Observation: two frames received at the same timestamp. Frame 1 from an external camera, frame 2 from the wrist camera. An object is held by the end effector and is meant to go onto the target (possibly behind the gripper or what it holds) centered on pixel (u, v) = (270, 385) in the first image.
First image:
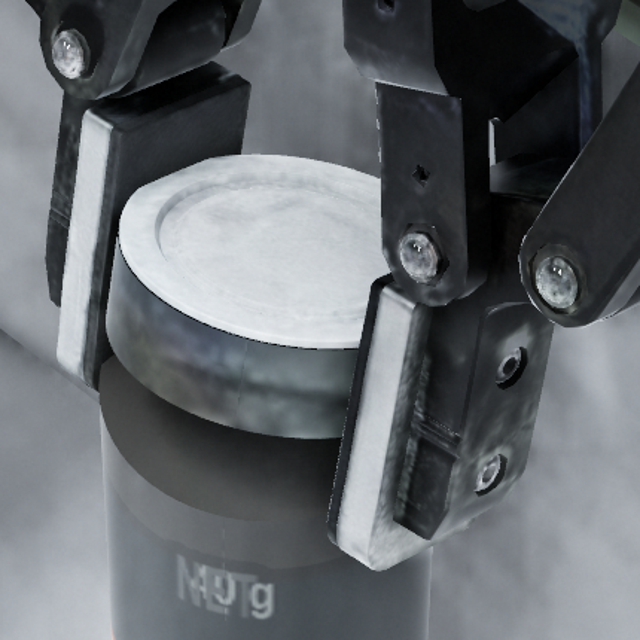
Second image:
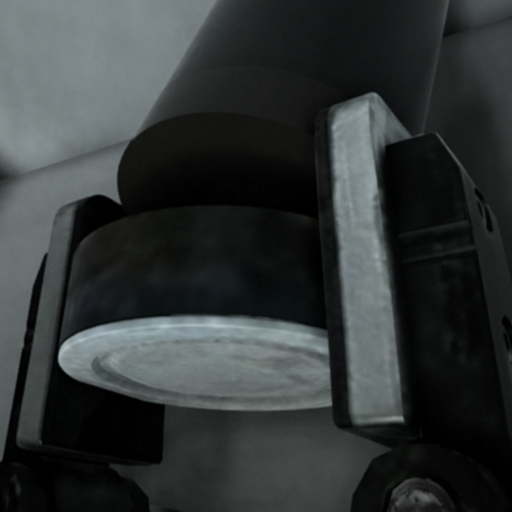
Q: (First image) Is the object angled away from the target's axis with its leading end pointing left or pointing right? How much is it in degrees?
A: 8° left

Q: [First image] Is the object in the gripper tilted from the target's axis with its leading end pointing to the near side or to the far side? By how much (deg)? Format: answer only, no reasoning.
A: 18° to the near side

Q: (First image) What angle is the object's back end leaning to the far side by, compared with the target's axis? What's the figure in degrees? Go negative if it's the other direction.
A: 18

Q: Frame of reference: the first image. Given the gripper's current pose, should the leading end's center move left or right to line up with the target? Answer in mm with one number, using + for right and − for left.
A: -1

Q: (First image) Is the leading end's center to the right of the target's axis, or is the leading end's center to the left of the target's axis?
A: right

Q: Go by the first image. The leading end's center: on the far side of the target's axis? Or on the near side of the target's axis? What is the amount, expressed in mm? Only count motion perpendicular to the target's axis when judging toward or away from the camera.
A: 0 mm

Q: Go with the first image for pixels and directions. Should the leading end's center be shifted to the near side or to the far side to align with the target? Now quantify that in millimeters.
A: 0 mm
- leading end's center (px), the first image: (279, 339)
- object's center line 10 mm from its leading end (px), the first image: (291, 266)
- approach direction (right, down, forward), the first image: [0.00, 0.60, 0.80]
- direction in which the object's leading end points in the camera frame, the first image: [-0.13, 0.81, 0.57]
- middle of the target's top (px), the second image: (249, 226)
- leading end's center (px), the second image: (227, 279)
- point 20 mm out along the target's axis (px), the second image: (201, 350)
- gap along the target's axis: 9 mm
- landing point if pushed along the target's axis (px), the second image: (246, 230)
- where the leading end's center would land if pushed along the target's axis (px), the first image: (278, 386)

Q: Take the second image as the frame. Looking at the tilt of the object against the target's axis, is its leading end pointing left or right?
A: left

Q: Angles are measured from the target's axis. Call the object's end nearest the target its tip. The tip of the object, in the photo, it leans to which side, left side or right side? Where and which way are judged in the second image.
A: left
